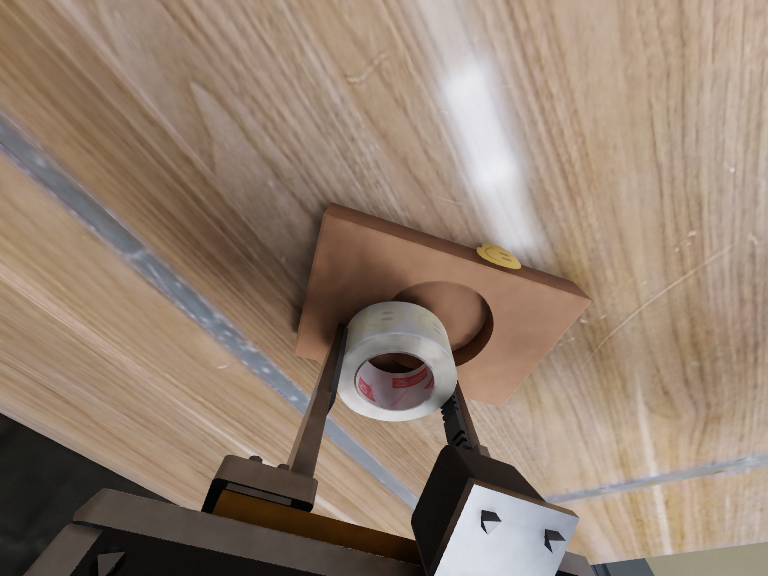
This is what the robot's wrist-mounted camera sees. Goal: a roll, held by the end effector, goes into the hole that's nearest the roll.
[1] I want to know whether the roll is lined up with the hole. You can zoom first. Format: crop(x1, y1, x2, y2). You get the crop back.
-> crop(270, 226, 620, 576)
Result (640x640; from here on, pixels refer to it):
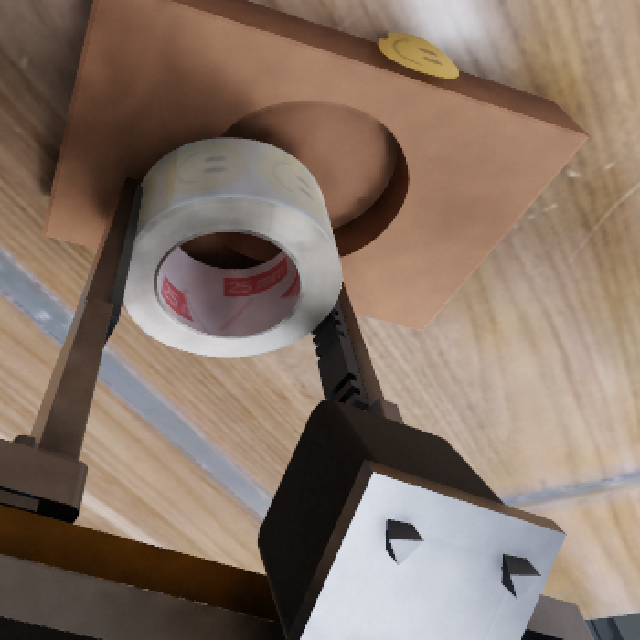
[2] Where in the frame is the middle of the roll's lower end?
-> [227, 218]
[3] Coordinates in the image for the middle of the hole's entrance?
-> [299, 191]
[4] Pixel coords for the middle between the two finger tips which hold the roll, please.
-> [227, 235]
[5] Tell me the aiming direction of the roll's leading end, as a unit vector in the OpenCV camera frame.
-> [0.04, -0.50, 0.86]
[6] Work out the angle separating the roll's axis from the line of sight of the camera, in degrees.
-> 41
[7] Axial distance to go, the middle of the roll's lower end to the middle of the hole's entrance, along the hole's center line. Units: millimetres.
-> 2.2 mm
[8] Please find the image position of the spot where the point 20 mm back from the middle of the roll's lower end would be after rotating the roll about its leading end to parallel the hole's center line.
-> [226, 262]
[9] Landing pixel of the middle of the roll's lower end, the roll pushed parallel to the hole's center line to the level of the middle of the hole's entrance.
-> [227, 213]
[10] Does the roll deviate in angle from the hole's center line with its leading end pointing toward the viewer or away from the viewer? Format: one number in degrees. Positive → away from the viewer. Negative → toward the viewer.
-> 1
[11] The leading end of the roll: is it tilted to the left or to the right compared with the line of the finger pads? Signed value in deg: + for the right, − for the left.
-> 0
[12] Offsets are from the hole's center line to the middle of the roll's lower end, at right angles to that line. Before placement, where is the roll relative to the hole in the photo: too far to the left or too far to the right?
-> It's too far to the left.
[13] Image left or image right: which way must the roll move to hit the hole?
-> Image right
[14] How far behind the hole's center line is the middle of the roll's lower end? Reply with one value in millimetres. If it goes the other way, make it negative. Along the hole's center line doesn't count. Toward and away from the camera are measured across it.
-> 7.9
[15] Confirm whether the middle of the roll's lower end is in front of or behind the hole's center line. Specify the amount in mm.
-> 7.9 mm behind
